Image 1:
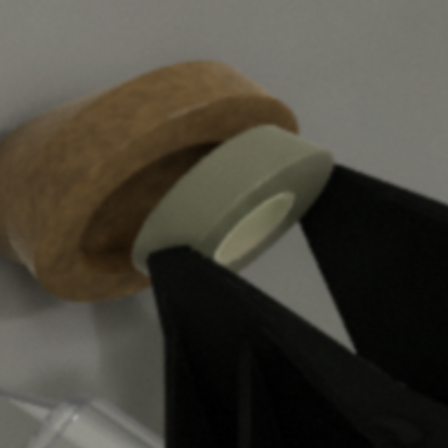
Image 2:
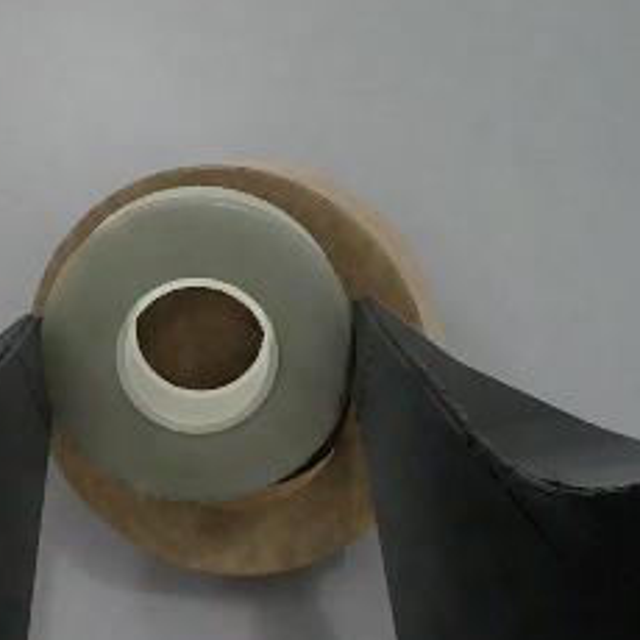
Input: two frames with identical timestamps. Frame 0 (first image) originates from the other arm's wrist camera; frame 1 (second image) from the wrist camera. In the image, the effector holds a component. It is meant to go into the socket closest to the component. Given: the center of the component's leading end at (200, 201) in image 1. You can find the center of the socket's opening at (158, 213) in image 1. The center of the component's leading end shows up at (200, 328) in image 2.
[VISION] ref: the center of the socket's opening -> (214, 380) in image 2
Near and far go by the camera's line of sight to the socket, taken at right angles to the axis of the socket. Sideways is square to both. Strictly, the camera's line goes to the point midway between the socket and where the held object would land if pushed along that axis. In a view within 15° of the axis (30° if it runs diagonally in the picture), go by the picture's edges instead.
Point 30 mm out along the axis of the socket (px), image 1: (212, 268)
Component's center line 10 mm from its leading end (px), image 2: (198, 343)
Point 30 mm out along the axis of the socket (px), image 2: (152, 429)
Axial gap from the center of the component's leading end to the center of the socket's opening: 12.0 mm
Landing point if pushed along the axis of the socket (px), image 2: (222, 315)
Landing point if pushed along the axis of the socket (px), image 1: (178, 180)

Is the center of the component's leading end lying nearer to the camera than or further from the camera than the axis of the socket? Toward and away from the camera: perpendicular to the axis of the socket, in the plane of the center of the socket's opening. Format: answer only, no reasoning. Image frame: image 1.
Nearer

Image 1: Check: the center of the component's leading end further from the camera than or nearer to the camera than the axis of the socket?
Nearer

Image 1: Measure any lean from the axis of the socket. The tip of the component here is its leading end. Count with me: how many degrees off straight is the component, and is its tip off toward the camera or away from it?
14 degrees, toward the camera.

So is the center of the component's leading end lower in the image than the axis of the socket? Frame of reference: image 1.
No

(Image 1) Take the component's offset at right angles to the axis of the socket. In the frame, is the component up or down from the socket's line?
It's up from the line in the frame.

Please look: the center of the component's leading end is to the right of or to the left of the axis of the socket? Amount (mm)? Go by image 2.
1.3 mm right
